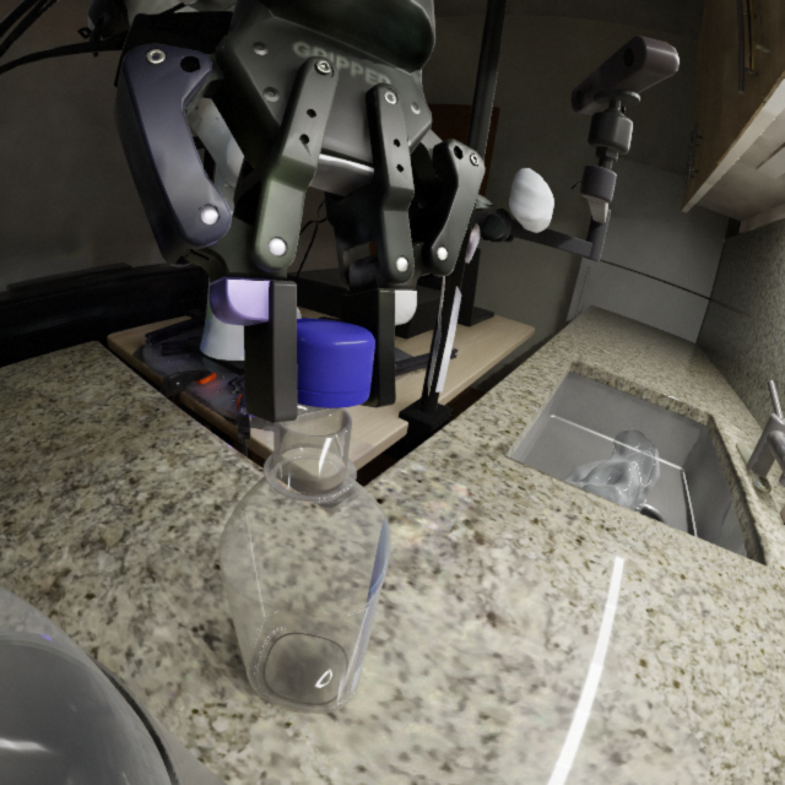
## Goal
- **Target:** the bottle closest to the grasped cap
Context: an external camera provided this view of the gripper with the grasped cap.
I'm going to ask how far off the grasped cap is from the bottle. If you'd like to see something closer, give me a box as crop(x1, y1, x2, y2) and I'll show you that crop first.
crop(250, 310, 470, 530)
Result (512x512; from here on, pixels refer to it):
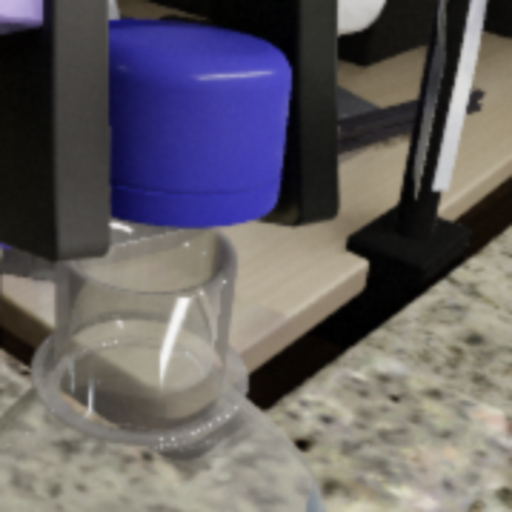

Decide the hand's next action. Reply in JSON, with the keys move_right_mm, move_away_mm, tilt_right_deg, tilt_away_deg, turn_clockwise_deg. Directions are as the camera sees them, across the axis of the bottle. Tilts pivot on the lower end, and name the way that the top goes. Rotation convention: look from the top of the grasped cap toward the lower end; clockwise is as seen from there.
{"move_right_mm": -1.6, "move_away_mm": 1.6, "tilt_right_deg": -1, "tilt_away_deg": -7, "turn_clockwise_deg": 0}
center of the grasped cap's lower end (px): [164, 186]
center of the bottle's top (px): [147, 249]
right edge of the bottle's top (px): [239, 256]
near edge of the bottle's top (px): [143, 300]
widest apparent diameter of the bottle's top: 180 px
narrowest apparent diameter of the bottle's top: 90 px
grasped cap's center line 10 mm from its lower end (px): [172, 112]
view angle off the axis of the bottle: 60°
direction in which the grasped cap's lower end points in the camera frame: [-0.16, 0.94, 0.31]
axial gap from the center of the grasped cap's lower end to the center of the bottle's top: 10.7 mm
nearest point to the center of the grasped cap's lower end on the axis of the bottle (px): [152, 179]
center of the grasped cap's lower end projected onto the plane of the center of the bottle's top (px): [158, 256]
